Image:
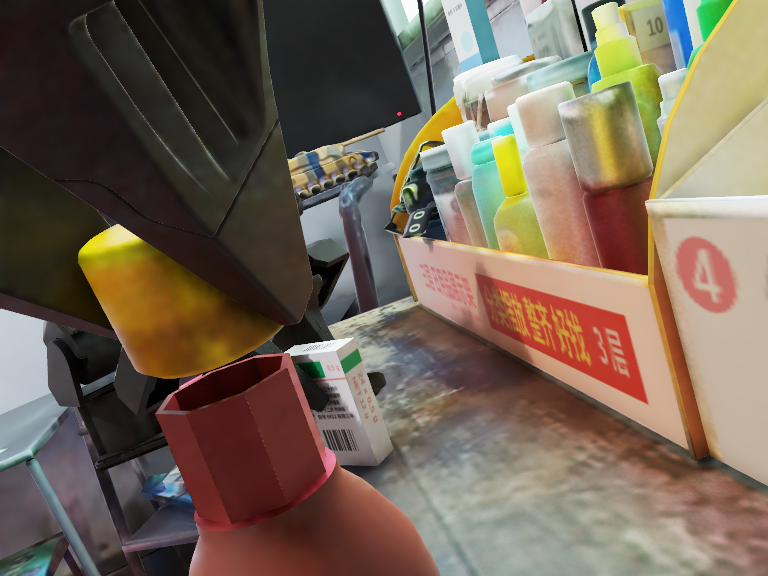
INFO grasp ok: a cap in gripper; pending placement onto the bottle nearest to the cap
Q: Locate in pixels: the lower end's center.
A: (220, 335)
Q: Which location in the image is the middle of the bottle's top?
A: (225, 381)
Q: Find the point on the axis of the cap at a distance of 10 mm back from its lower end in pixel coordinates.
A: (200, 292)
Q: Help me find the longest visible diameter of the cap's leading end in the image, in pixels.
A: 169 px
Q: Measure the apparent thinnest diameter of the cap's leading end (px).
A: 56 px
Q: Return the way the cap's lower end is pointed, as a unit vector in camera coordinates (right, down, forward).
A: [0.30, 0.88, 0.36]
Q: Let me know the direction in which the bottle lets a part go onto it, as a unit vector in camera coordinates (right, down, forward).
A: [0.31, 0.93, 0.19]
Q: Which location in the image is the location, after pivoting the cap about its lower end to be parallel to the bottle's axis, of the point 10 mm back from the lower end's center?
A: (202, 289)
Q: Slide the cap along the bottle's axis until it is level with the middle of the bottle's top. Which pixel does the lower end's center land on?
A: (236, 376)
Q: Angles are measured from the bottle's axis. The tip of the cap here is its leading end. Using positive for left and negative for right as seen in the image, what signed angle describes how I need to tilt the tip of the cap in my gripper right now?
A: 3°
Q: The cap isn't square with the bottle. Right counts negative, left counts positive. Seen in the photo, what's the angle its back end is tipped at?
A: 3°
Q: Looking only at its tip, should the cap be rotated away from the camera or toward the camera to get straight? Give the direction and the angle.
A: Toward the camera, 10°
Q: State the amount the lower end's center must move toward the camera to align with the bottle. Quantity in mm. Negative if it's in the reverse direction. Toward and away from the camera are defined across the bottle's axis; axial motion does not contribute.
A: 0.8
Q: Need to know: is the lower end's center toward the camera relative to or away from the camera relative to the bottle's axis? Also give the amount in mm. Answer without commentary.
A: Away, 0.8 mm
